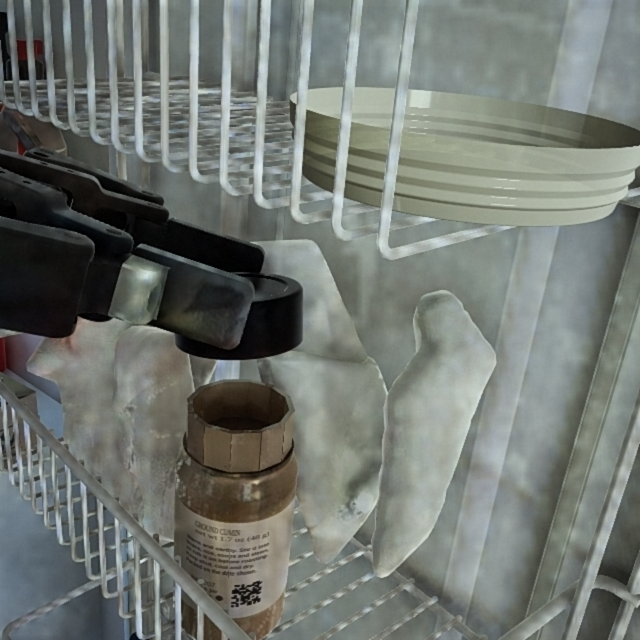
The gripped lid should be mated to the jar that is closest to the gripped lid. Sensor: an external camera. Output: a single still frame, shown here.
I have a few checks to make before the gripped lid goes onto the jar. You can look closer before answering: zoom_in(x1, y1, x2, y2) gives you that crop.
zoom_in(110, 250, 340, 480)
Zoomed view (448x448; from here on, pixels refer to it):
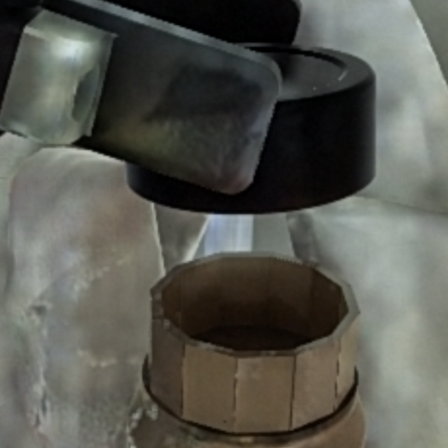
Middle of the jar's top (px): [255, 299]
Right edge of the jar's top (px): [360, 304]
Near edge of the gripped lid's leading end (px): [247, 215]
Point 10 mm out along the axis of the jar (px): [258, 252]
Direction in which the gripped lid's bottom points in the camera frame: [0.00, 0.96, 0.29]
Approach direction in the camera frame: [-0.10, 0.91, 0.40]
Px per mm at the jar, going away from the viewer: 2.8
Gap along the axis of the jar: 26.5 mm
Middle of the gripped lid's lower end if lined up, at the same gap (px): [263, 171]
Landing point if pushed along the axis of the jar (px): [244, 300]

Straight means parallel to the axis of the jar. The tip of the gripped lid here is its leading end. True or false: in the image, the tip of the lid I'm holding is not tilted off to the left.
True

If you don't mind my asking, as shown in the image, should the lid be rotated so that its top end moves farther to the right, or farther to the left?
Its top end should move 5° farther to the right.

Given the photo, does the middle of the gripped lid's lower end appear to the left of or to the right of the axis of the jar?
Left

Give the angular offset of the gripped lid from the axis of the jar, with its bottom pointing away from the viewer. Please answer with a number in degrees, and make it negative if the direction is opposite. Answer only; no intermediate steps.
-7

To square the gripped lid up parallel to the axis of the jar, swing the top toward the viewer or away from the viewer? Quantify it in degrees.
Toward, 7 degrees
